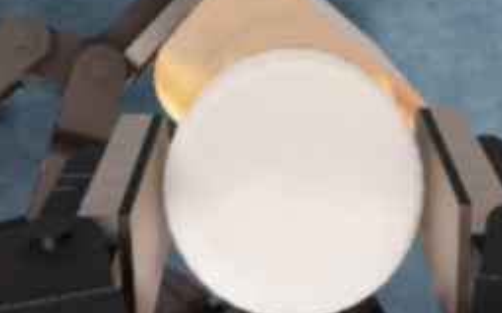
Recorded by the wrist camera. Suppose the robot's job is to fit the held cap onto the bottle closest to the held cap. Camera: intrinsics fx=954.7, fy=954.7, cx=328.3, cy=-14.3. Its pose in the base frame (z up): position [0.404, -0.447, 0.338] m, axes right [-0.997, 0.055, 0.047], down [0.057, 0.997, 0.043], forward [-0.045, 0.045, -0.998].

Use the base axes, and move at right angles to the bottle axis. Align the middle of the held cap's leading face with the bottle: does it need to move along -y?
yes
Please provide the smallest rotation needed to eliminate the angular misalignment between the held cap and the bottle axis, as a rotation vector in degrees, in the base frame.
[-2, 0, 0]
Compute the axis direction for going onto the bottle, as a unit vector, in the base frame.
[0.00, 0.00, -1.00]
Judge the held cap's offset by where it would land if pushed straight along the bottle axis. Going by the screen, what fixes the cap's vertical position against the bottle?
Bring it higher
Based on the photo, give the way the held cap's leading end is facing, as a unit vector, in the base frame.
[0.00, 0.03, -1.00]
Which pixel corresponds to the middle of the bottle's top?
[296, 135]
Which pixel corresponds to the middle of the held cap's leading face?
[293, 169]
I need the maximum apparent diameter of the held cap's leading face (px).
242 px
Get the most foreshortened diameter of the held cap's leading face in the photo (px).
239 px
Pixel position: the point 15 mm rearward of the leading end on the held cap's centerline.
[294, 190]
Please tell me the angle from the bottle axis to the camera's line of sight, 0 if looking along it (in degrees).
11 deg
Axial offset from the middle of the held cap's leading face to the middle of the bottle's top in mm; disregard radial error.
Unclear from nearly end-on: roughly 10 to 29 mm. A side view would settle it.
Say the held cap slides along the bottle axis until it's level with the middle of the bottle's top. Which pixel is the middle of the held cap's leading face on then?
[292, 145]
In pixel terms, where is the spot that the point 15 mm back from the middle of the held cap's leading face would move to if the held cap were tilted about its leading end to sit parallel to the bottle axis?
[294, 192]
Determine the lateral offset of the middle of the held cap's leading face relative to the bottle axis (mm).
2.1 mm
